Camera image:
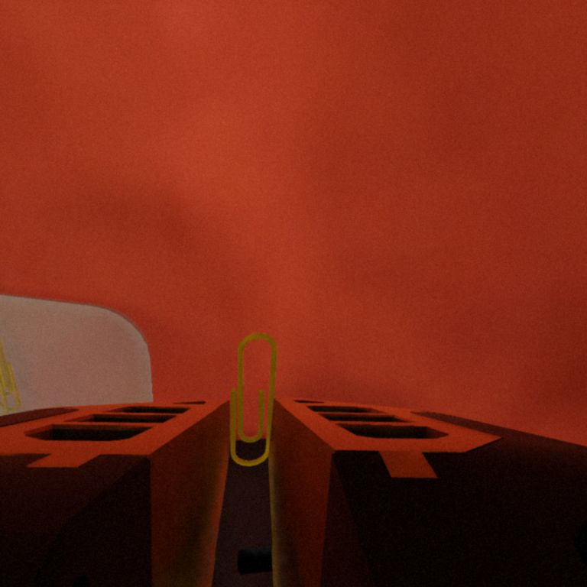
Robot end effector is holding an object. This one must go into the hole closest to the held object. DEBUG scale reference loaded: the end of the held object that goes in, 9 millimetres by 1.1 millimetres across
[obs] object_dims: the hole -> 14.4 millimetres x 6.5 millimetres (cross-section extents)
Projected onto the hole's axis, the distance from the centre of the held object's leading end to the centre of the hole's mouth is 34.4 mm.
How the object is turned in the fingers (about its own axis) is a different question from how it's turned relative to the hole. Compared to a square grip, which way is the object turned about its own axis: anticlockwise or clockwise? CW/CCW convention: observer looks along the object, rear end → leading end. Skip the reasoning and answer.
anticlockwise

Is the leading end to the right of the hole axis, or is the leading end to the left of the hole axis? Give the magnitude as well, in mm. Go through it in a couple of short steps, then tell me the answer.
Leading end at x=250, y=465, hole at x=264, y=558
Gap along the axis ≈ 34.4 mm
Pushed straight in, it lands at x=246, y=557
Its miss has a component of 18.3 px to the left
Scale that way ≈ 3.81 px/mm
Offset = 18.3 / 3.81 = 4.8 mm
So: left, 4.8 mm

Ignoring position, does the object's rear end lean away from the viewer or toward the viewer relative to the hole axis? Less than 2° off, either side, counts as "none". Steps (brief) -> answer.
If it were straight, the object would be seen about 41° from end-on
It's seen about 42° from end-on
Its rear end leans 42 - 41 = 1° away from the viewer, so its leading end points toward the viewer
So: none

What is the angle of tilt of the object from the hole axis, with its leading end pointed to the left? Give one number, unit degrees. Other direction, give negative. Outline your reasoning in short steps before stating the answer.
Leading end at x=250, y=465
30 mm back along its center line: x=252, y=354
If it were straight, that would be at x=254, y=356
The difference has a component of 2.2 px to the left
At about 5.16 px/mm, that's 2.2 / 5.16 = 0.4 mm
Its rear end leans asin(0.4 / 30) = 1° that way, so its leading end points to the right
So: -1

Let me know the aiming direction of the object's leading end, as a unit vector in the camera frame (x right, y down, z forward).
[-0.06, 0.90, 0.44]

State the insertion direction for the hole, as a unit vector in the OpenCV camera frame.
[-0.08, 0.89, 0.45]
